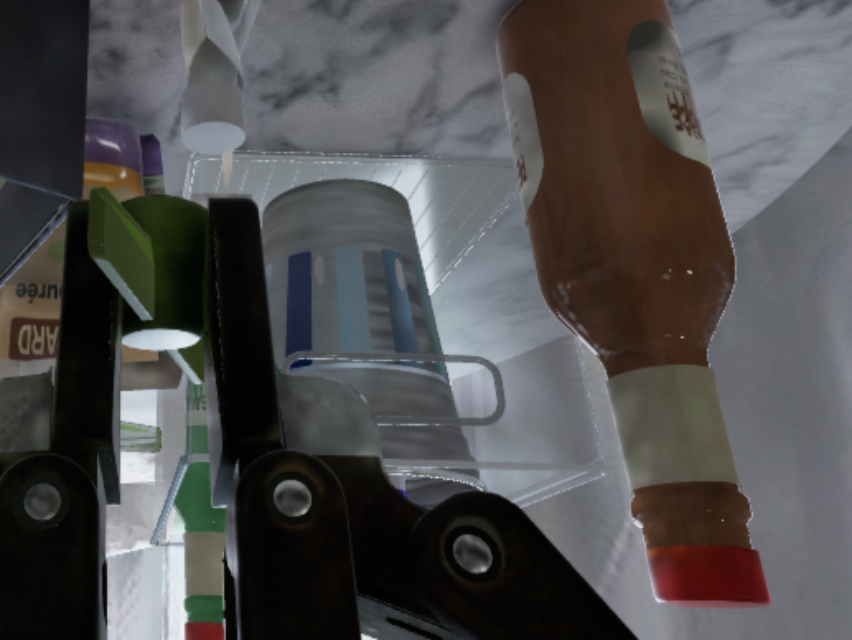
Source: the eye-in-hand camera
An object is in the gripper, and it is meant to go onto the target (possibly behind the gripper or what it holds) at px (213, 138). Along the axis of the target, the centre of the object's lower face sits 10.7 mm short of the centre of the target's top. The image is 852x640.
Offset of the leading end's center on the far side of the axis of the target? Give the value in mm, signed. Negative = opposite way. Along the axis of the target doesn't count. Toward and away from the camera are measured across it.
3.5
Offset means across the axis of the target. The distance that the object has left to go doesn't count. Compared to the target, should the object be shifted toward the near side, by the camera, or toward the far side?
Toward the near side, 3.5 mm.
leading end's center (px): (156, 212)
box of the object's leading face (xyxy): [100, 187, 212, 233]
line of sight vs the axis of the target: 59°
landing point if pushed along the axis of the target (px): (157, 151)
